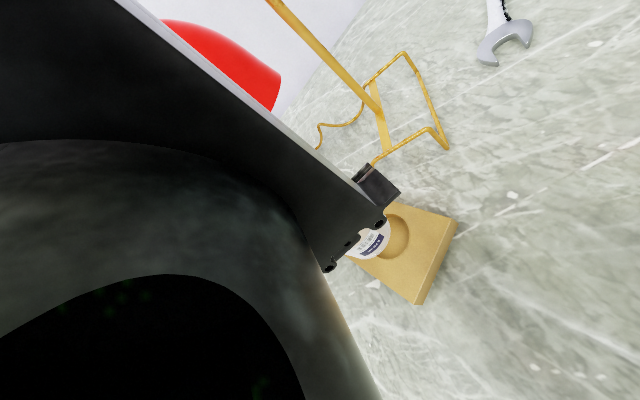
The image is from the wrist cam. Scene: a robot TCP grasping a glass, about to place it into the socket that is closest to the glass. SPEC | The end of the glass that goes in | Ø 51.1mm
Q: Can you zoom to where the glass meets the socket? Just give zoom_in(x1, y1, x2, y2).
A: zoom_in(330, 170, 450, 290)
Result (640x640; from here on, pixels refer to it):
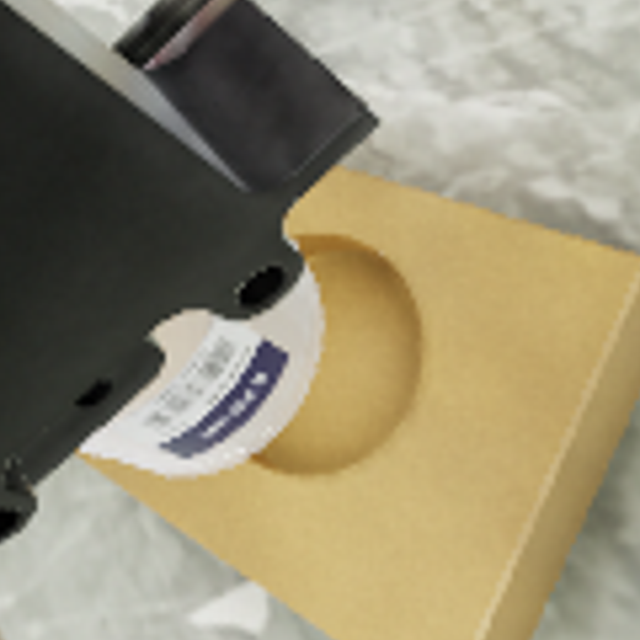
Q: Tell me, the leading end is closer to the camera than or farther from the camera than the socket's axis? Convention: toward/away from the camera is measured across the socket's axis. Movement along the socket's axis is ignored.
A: Closer
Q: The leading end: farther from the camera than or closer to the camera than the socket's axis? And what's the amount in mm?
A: Closer, 11 mm
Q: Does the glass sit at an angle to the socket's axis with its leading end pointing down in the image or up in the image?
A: Down
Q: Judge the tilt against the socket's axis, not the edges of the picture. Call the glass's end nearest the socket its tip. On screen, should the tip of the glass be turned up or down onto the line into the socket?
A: up
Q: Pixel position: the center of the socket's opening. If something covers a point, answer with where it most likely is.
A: (303, 350)
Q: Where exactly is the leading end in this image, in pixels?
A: (199, 344)
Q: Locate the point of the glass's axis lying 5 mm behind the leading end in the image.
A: (184, 334)
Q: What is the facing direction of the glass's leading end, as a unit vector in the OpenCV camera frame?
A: [0.68, 0.45, 0.58]
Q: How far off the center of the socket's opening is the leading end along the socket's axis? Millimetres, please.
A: 48 mm
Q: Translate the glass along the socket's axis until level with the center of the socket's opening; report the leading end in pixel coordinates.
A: (337, 396)
